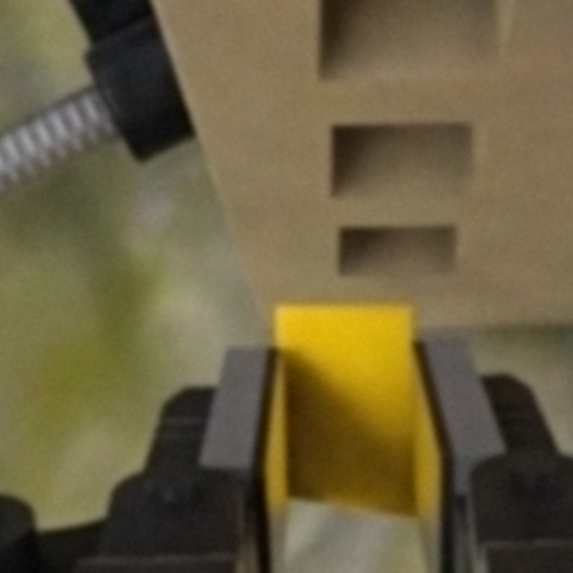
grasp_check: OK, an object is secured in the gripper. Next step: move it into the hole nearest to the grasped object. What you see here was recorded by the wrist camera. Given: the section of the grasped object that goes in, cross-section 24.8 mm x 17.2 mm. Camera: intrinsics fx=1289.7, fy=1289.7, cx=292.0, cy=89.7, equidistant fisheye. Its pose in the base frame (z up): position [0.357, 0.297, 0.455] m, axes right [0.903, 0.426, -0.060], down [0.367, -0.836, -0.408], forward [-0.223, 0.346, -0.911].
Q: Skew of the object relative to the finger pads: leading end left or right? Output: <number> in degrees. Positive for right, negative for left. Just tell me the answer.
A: +2
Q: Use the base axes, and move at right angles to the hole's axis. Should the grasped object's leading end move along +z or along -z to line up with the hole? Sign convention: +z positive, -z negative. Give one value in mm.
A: +4
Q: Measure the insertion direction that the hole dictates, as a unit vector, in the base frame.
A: [-0.42, 0.91, 0.00]
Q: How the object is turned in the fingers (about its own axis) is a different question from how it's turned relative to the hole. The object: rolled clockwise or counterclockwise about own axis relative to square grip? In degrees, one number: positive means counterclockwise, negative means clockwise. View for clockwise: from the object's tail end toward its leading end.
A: +1
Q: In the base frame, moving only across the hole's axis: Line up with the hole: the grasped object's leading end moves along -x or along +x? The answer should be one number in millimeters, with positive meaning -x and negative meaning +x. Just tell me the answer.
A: -7
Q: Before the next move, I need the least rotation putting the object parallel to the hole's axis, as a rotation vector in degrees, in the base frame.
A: [-6, -3, 0]
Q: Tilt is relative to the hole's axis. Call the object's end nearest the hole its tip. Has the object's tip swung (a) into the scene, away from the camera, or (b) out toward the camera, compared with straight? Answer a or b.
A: b
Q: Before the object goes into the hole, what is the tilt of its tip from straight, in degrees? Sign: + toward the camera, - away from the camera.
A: +6°
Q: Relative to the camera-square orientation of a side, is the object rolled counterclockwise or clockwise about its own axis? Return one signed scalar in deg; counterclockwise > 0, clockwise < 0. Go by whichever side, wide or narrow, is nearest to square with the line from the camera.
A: +1
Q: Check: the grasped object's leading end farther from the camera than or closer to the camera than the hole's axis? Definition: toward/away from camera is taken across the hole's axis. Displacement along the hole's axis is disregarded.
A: farther
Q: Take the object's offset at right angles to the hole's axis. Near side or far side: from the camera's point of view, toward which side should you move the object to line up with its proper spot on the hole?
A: Near side
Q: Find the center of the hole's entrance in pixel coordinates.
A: x=404, y=163
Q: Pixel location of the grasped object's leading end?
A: x=345, y=317
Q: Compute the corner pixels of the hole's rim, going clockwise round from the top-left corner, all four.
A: x=322, y=124, x=490, y=121, x=474, y=197, x=330, y=199
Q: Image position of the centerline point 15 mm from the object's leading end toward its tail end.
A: x=345, y=430
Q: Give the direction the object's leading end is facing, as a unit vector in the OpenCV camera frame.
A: [0.01, -0.95, 0.30]
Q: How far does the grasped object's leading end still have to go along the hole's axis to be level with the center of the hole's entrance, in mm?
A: 20 mm
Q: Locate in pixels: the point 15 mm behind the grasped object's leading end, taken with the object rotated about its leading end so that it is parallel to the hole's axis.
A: x=345, y=429
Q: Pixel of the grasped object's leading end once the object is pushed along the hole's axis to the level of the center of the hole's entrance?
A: x=344, y=175
